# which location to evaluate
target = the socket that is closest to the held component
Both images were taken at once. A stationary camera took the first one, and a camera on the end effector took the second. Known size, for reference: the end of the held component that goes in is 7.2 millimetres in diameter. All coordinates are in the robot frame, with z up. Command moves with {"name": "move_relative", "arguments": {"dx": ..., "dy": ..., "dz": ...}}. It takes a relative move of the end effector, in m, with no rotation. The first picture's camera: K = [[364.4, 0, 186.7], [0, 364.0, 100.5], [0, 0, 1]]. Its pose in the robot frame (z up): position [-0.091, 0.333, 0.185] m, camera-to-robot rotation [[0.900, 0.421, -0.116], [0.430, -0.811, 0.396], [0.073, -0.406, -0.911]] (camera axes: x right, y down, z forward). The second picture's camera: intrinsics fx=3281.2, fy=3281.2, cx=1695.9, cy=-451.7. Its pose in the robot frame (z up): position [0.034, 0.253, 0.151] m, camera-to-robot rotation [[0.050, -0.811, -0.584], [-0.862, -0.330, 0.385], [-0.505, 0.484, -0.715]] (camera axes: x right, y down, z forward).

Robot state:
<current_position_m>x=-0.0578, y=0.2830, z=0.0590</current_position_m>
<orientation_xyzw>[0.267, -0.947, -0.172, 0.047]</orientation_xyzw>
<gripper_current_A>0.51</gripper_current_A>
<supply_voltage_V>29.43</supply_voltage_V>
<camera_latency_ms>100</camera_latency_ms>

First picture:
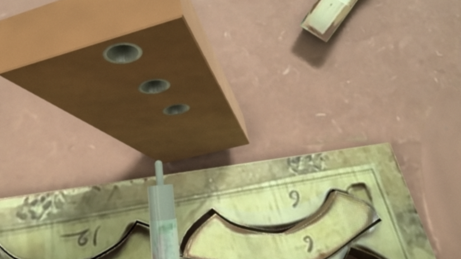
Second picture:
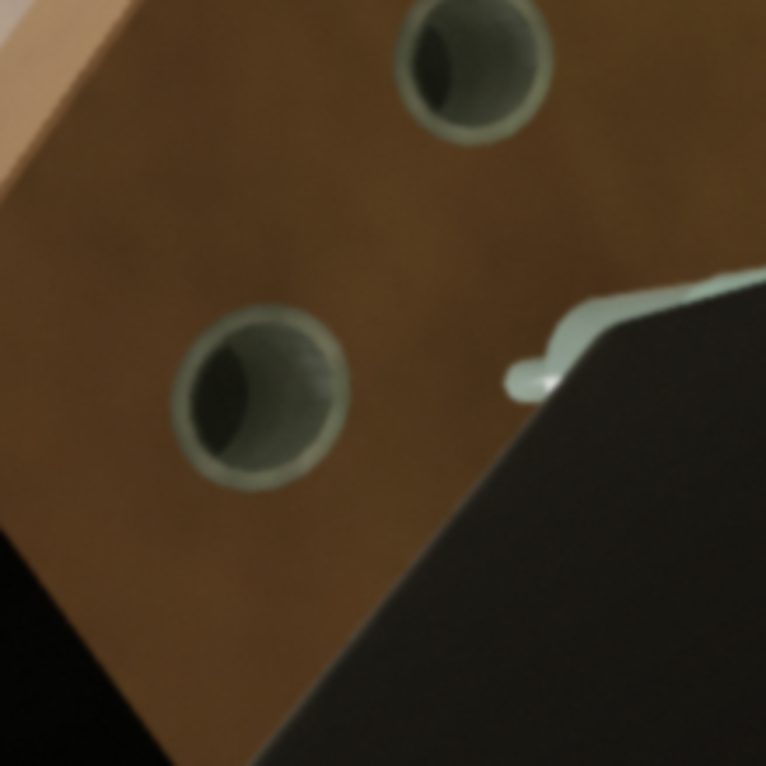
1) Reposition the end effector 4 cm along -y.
{"name": "move_relative", "arguments": {"dx": 0.0000, "dy": -0.0400, "dz": 0.0000}}
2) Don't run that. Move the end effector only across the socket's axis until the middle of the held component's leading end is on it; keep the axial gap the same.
{"name": "move_relative", "arguments": {"dx": 0.0013, "dy": 0.0009, "dz": 0.0022}}
